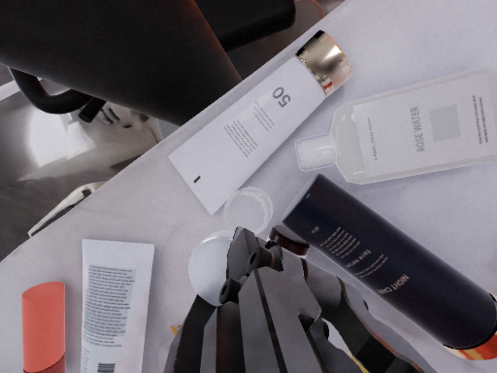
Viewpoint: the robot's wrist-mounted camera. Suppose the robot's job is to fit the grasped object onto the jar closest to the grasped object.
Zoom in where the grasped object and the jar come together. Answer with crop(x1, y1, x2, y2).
crop(140, 170, 320, 350)
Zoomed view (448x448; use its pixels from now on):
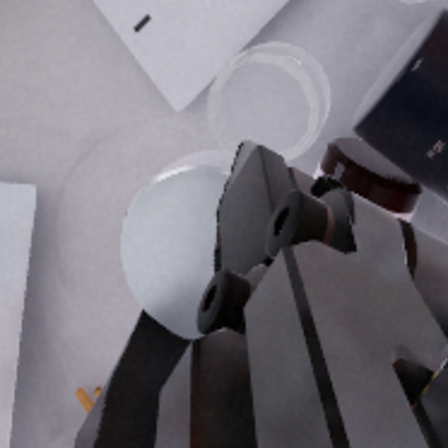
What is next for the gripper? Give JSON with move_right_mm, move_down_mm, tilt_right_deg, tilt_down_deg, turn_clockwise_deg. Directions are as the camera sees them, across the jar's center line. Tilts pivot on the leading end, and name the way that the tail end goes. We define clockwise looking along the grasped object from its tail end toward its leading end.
{"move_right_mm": 0.0, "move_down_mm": -18.0, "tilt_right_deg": -2, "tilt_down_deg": 3, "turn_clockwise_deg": 0}
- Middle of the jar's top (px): (259, 112)
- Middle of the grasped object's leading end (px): (220, 231)
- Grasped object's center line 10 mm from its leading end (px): (206, 251)
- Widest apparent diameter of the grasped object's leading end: 169 px
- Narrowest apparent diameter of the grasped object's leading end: 155 px
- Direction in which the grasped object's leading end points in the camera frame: [0.18, -0.04, 0.98]
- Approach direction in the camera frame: [0.21, -0.09, 0.97]
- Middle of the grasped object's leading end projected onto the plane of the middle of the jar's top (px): (259, 175)
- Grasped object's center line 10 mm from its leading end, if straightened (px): (205, 253)
